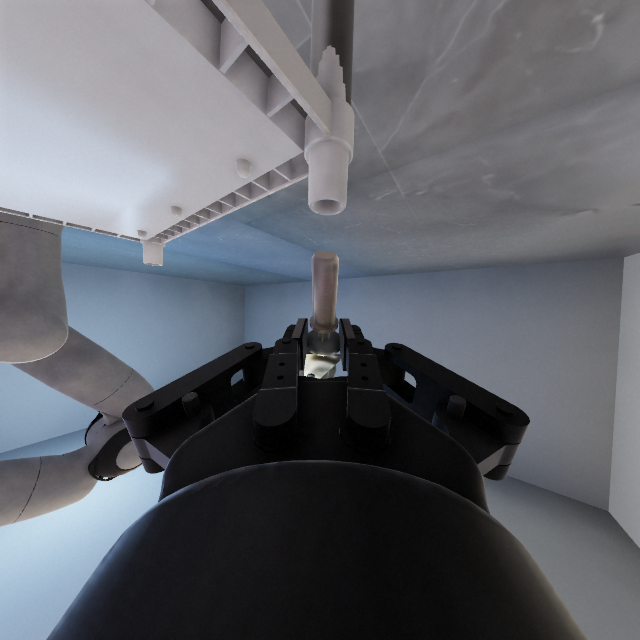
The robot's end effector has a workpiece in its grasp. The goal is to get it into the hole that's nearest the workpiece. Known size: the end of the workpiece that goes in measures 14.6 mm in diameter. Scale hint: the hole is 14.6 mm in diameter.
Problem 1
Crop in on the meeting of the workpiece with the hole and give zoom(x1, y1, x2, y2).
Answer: zoom(250, 190, 420, 360)
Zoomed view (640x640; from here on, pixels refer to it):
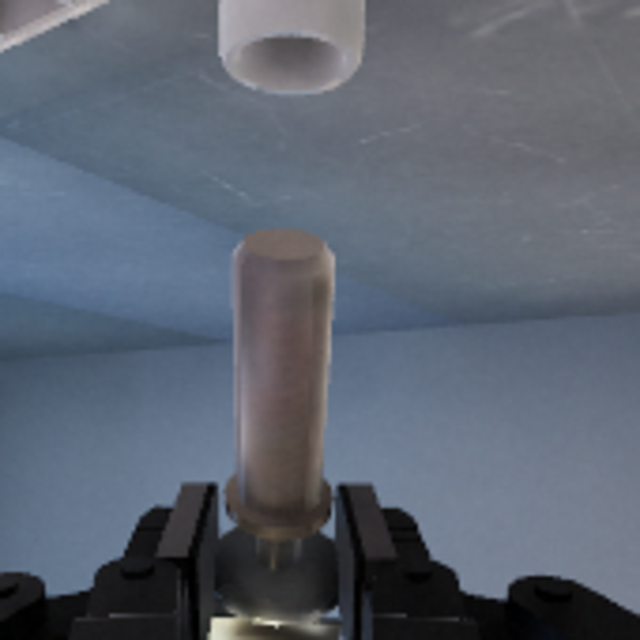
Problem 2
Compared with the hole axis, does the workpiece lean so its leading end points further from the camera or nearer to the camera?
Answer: nearer
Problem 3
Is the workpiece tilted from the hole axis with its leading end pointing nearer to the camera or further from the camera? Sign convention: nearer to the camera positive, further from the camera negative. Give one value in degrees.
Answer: 36.8
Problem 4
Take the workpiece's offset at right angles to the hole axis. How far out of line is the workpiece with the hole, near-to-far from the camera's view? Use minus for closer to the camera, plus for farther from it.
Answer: -2.9 mm
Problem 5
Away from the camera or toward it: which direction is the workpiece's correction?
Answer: Away from the camera.
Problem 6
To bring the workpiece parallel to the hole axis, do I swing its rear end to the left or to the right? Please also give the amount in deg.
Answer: right, 0.5°
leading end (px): (283, 242)
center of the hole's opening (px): (290, 64)
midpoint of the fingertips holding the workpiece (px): (277, 542)
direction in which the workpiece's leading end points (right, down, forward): [0.02, -0.78, -0.63]
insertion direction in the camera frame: [0.03, -1.00, -0.04]
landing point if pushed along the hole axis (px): (289, 54)
